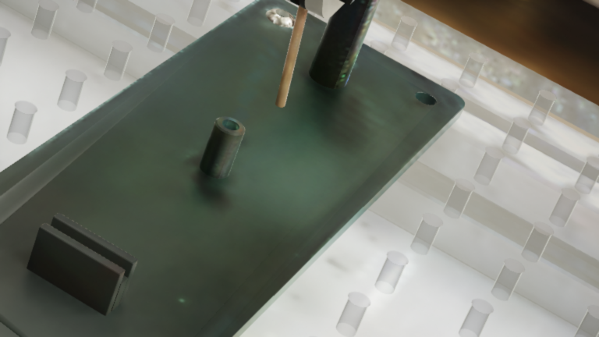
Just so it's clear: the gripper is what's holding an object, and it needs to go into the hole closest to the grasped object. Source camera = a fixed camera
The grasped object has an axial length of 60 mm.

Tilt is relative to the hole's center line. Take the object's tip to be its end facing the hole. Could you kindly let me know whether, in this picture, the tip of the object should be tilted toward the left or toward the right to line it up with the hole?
The tip should be tilted toward the left.
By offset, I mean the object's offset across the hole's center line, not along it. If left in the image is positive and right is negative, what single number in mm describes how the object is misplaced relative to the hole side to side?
-9.8 mm
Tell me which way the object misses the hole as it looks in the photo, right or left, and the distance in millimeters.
Right, 9.8 millimeters
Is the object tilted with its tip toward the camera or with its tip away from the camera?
It's tilted 3° with its tip toward the camera.
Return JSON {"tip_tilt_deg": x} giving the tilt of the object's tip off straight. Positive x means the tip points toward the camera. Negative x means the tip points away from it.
{"tip_tilt_deg": 3}
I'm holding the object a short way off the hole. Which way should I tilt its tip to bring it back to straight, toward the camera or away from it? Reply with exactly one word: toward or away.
away
